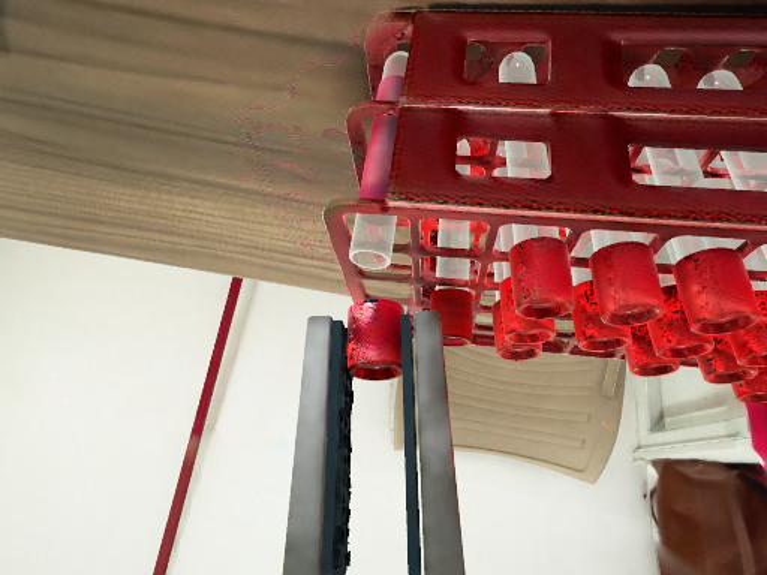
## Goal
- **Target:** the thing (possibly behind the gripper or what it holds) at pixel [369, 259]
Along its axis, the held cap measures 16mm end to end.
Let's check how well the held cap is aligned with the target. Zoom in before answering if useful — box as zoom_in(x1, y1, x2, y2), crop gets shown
zoom_in(300, 180, 510, 390)
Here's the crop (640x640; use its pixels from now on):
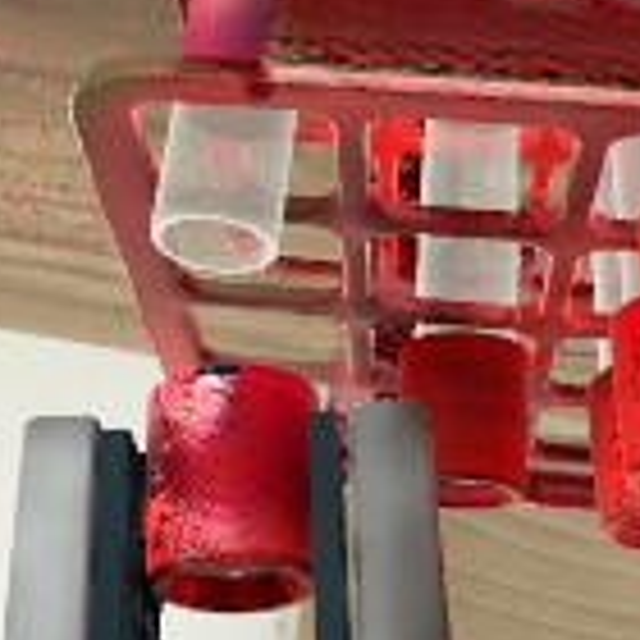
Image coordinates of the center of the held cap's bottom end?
(233, 400)
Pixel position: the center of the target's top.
(213, 245)
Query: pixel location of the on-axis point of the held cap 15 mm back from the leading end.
(234, 573)
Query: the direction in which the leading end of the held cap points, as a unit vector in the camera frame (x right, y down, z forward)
[-0.01, -0.88, 0.47]
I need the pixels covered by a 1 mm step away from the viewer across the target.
5.1
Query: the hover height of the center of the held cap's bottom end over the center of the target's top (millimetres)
13.9 mm
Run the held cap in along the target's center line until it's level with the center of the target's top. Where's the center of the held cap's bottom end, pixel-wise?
(256, 252)
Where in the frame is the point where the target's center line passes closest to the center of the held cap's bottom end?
(189, 393)
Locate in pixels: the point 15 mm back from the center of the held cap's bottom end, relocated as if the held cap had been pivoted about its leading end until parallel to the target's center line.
(207, 575)
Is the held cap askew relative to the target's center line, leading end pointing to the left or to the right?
Left
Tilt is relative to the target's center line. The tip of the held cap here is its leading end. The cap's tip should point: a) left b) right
b
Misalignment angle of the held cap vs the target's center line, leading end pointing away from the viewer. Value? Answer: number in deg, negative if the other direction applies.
5
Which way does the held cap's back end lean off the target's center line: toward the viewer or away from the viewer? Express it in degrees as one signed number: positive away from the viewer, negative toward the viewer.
-5
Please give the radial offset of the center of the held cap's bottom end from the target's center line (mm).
3.7 mm
